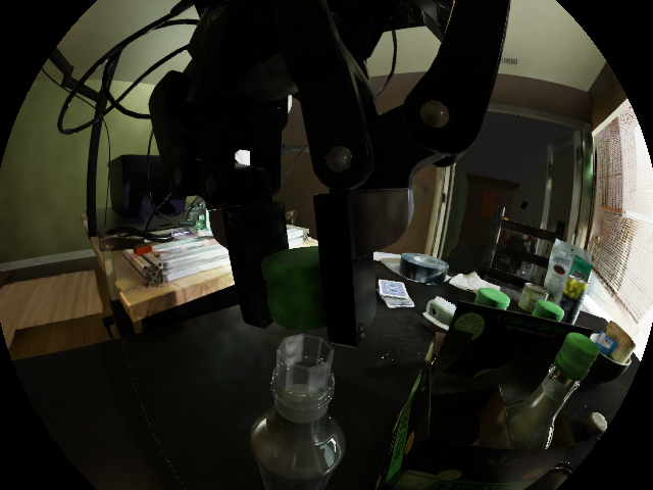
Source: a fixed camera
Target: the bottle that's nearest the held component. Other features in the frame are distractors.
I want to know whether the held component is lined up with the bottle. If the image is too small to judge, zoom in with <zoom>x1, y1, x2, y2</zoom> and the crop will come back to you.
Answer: <zoom>240, 240, 430, 430</zoom>
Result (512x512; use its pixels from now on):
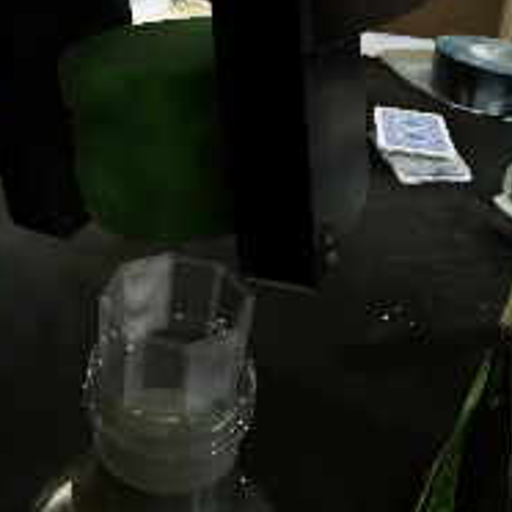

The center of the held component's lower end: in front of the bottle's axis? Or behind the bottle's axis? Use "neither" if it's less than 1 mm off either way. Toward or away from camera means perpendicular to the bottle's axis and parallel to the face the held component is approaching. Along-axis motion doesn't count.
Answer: neither

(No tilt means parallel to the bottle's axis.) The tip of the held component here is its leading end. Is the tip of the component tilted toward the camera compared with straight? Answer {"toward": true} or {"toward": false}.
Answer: {"toward": true}

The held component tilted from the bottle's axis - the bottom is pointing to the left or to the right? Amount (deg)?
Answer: Right, 11°
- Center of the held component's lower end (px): (191, 185)
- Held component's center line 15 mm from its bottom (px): (176, 62)
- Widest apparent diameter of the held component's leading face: 217 px
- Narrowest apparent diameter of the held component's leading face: 99 px
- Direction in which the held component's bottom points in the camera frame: [0.08, 0.98, 0.20]

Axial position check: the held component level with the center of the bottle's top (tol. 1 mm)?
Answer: No
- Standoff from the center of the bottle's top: 17.4 mm
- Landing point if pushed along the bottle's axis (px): (179, 299)
